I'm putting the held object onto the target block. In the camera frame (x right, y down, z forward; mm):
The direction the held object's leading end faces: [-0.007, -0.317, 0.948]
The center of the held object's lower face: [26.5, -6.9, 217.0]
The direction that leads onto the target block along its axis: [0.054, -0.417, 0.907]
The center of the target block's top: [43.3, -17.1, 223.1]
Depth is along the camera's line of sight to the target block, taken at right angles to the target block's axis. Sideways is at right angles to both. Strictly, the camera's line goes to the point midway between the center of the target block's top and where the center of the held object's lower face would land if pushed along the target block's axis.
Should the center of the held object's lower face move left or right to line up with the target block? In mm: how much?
right, 17.5 mm
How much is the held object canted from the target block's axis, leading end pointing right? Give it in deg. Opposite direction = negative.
-5.1
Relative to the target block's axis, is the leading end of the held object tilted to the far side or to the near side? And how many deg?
far side, 5.0 deg
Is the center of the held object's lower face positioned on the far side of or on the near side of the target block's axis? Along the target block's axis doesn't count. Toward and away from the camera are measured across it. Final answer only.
far side
